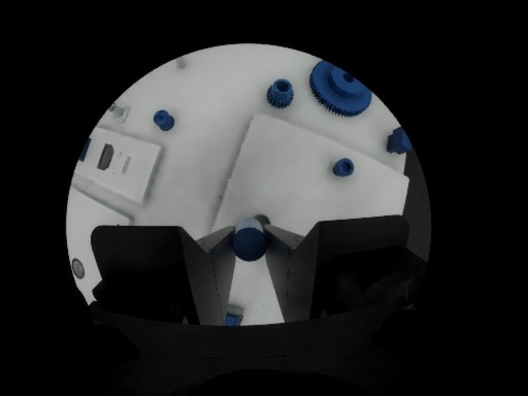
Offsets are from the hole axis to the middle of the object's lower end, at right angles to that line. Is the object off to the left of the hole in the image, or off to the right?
It's off to the left.
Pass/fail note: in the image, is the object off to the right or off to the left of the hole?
Off to the left
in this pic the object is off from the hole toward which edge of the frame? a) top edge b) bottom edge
b
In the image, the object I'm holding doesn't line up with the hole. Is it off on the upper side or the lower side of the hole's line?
lower
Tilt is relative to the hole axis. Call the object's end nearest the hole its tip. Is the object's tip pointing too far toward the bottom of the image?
No
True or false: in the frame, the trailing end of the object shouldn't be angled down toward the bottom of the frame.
True
